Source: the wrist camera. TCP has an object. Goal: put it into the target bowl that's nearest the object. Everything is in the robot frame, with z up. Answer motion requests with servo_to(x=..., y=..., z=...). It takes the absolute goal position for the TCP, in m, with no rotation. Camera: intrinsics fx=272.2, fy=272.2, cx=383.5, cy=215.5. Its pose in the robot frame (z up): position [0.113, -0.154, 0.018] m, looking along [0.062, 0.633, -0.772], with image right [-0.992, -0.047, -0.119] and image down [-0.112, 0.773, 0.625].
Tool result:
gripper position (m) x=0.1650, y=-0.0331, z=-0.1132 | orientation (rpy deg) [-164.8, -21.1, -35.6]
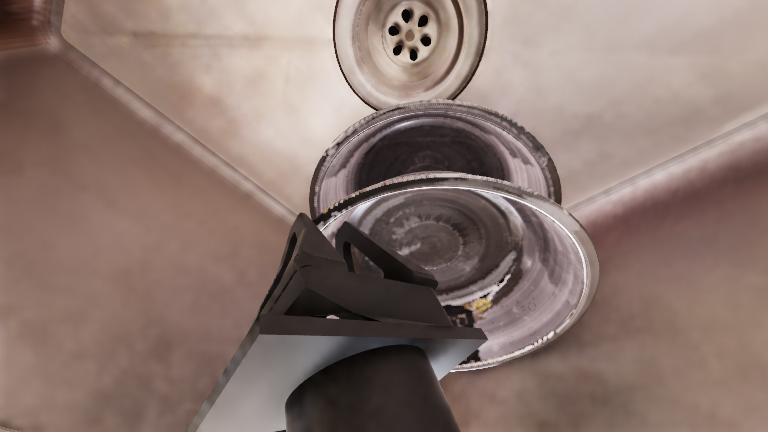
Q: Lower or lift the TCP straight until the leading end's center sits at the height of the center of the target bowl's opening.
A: servo_to(x=0.1650, y=-0.0331, z=-0.1185)
